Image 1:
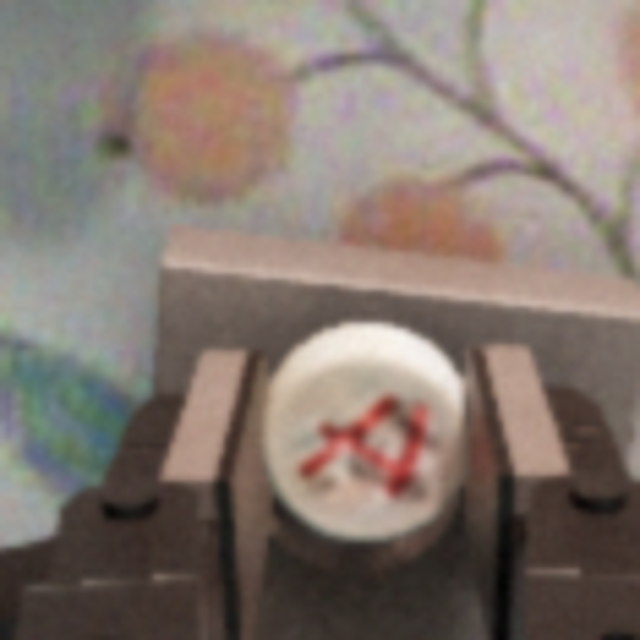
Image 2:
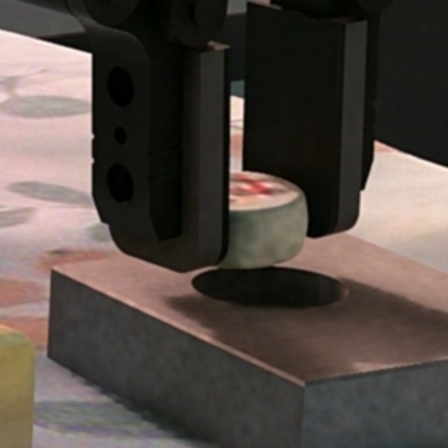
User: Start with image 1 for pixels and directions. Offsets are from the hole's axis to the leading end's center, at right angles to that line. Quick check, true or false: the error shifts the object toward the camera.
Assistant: True
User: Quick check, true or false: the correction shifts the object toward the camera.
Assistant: False
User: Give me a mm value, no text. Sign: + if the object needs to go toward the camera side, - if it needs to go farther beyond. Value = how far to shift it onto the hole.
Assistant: -10.5
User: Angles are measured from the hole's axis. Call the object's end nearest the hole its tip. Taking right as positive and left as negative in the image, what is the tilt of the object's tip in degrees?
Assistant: 3°
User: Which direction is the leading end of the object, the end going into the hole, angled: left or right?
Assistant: right
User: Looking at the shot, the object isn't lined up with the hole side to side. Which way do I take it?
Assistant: Left
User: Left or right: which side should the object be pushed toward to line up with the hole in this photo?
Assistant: left
